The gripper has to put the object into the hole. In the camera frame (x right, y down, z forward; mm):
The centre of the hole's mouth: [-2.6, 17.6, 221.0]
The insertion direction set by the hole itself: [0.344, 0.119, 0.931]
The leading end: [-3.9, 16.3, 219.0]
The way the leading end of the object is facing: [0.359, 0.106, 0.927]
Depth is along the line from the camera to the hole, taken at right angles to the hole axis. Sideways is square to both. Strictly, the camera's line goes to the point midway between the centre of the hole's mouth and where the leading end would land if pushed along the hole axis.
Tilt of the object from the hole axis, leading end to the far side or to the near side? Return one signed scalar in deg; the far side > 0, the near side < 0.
-1
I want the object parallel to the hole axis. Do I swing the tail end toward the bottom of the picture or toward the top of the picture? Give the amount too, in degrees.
Up, 1°
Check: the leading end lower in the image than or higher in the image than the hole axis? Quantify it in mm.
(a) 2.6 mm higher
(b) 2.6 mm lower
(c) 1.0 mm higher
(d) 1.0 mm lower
c
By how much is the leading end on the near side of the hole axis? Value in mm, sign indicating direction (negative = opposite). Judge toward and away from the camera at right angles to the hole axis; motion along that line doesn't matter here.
-0.7
